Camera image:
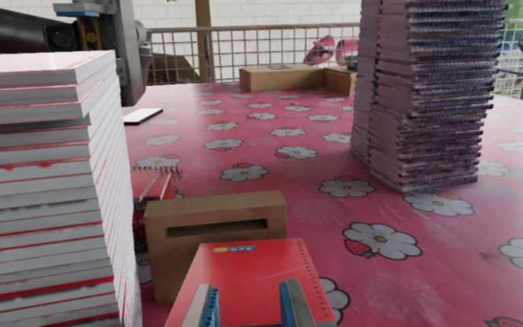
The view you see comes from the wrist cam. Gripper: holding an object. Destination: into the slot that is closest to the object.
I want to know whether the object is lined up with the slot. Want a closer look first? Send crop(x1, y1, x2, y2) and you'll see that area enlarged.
crop(70, 27, 370, 327)
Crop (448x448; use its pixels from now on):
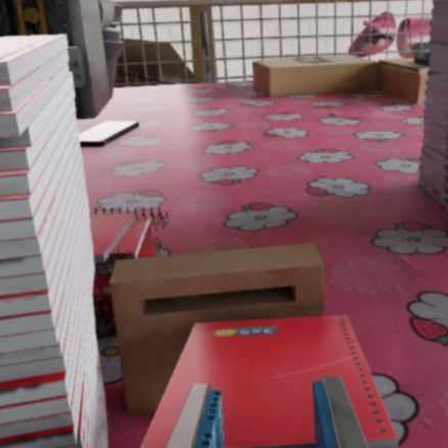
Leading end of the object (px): (271, 324)
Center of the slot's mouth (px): (220, 300)
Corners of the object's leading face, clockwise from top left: (195, 323), (346, 314), (347, 325), (195, 333)
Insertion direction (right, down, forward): [-0.15, -0.33, 0.93]
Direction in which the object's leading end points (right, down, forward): [-0.02, -0.10, 0.99]
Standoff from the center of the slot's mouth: 19 mm
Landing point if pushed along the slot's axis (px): (267, 306)
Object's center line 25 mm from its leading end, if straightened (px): (277, 351)

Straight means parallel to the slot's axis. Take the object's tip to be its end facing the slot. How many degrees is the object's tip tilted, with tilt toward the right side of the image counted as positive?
6°

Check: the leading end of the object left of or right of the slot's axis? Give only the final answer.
Right

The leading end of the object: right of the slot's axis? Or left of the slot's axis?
Right

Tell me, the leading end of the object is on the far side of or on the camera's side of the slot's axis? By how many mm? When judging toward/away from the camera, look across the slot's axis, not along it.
9 mm to the far side

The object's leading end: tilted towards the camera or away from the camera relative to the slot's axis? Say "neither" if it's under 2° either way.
Away

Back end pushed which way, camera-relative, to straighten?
Away from the camera.
